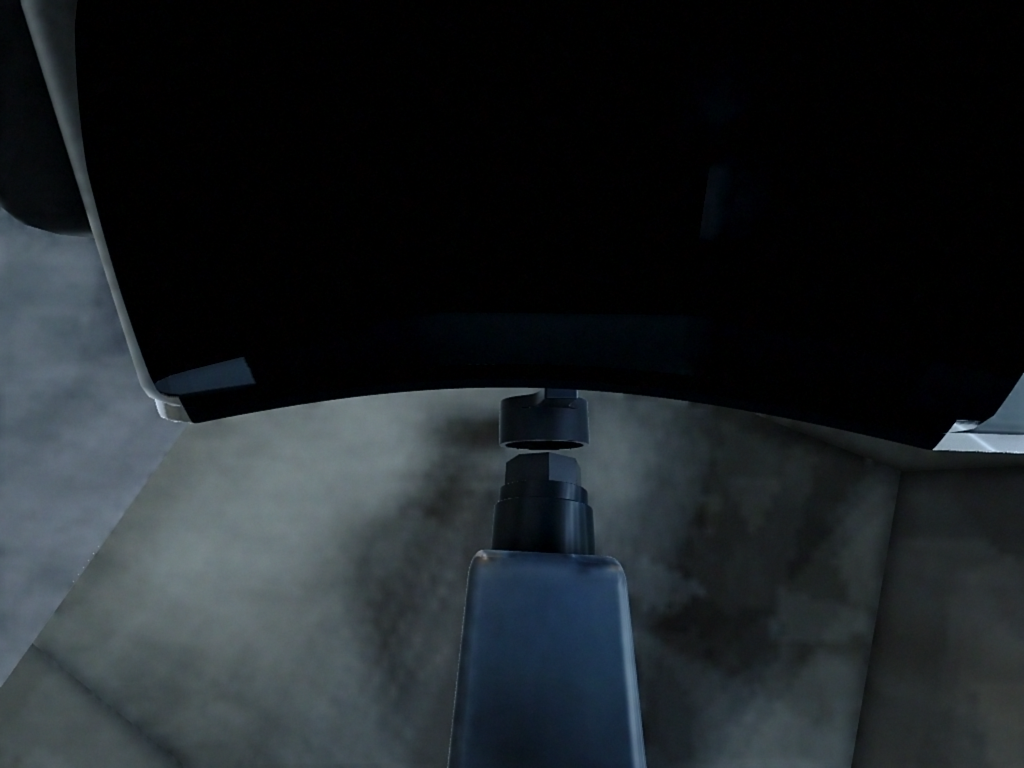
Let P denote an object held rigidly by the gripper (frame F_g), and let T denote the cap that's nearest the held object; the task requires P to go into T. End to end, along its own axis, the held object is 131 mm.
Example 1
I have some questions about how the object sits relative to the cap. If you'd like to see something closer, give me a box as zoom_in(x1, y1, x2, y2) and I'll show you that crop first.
zoom_in(300, 258, 810, 768)
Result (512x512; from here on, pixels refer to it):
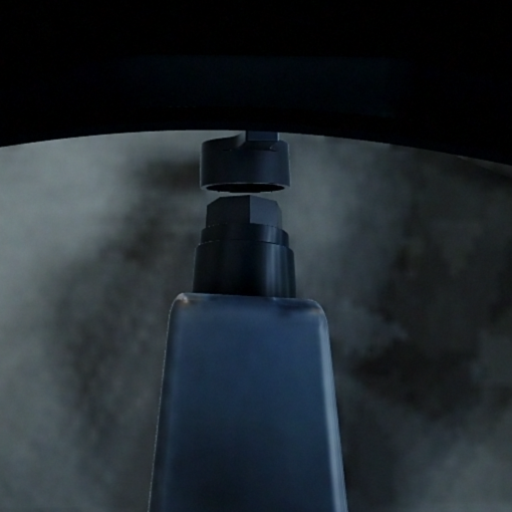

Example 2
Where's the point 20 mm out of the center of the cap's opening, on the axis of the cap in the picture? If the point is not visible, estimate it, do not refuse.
[246, 251]

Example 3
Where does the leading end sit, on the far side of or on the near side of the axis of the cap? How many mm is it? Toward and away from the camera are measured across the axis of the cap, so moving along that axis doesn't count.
Unclear from this view: probably between 8.0 mm to the near side and 5.0 mm to the far side. I'd look again from closer, or from another side.

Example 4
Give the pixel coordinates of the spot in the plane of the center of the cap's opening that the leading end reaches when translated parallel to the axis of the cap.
[244, 188]

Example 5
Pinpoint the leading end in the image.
[244, 208]

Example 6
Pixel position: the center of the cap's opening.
[245, 188]

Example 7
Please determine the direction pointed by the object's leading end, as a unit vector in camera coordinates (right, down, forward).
[0.05, -0.85, 0.53]

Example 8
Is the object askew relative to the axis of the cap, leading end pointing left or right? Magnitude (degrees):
1.2° right

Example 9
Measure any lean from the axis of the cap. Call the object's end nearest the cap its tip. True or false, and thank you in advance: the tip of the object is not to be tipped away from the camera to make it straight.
True

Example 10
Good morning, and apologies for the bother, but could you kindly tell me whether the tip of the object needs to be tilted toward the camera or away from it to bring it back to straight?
Toward

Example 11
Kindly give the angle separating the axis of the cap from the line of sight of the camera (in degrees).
83.3

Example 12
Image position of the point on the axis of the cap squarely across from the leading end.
[245, 207]

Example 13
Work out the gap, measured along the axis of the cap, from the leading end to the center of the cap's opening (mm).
6.4

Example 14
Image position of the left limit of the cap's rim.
[205, 188]
